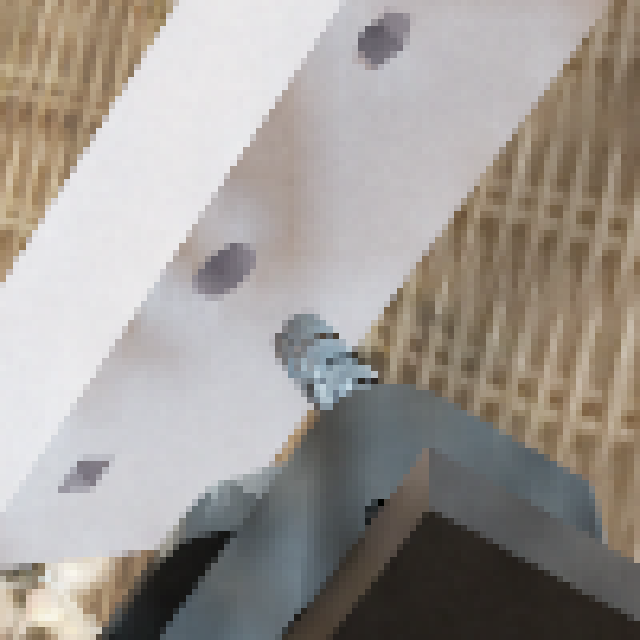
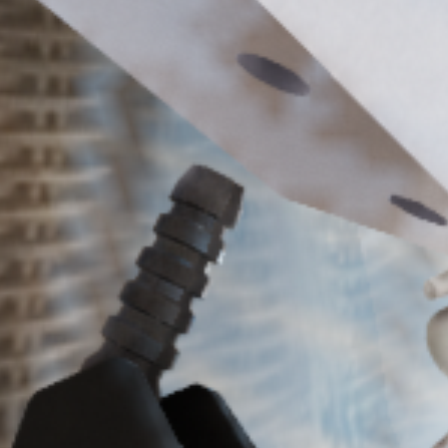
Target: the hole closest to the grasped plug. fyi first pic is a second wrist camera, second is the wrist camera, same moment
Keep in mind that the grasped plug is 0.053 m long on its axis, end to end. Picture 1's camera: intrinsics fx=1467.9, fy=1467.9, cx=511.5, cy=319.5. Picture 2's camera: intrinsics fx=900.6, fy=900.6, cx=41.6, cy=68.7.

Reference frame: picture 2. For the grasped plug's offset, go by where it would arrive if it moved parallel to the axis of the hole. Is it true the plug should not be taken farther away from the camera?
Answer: Yes

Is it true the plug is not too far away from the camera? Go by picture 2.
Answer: No

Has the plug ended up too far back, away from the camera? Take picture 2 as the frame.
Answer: Yes

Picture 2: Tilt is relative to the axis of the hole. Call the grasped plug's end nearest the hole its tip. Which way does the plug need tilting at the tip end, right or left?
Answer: Right

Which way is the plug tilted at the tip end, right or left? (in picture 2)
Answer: Left

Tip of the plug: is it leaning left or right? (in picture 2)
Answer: Left.
